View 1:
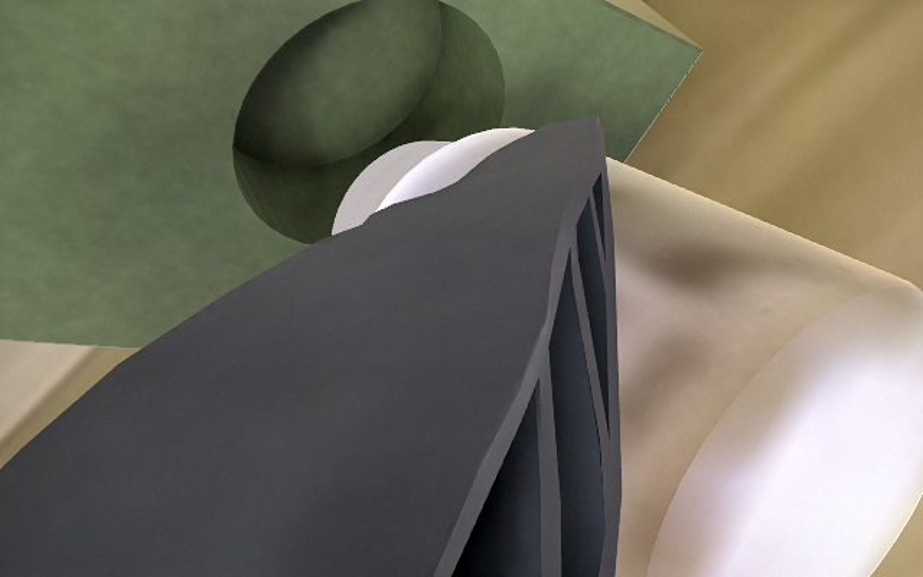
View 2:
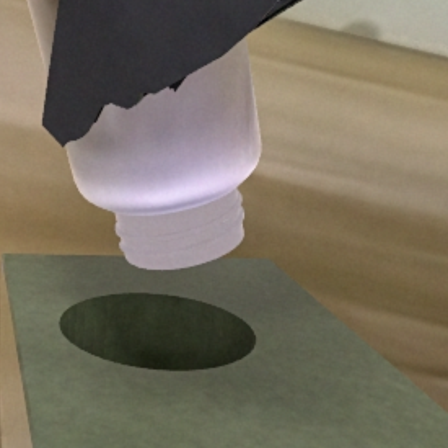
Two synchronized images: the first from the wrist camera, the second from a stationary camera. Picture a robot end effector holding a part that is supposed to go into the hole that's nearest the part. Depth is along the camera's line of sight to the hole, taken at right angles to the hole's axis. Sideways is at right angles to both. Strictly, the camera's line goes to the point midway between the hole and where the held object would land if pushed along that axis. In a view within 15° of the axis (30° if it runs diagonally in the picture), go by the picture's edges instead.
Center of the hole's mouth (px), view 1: [376, 133]
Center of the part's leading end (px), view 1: [416, 232]
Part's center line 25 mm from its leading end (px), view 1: [548, 320]
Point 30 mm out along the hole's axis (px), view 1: [484, 286]
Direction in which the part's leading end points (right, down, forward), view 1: [-0.54, -0.39, 0.75]
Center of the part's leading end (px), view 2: [184, 242]
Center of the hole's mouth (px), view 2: [158, 327]
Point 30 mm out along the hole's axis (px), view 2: [174, 168]
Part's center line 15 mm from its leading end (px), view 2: [168, 163]
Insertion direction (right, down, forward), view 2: [-0.10, 0.93, 0.35]
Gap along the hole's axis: 17 mm
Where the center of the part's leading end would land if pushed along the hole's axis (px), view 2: [174, 328]
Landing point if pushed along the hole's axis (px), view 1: [362, 152]
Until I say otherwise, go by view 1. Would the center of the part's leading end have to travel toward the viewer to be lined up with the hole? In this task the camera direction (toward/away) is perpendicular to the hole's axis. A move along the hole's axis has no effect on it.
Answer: Yes
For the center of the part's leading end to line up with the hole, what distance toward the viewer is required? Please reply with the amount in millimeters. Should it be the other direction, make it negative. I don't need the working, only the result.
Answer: 1
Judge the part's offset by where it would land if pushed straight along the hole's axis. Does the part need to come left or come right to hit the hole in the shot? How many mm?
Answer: Right, 3 mm
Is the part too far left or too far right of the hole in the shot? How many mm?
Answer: Left, 3 mm
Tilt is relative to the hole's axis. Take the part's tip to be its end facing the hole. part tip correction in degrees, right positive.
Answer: 14
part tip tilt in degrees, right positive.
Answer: -14
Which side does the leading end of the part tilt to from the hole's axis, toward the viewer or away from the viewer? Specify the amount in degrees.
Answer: Away, 12°
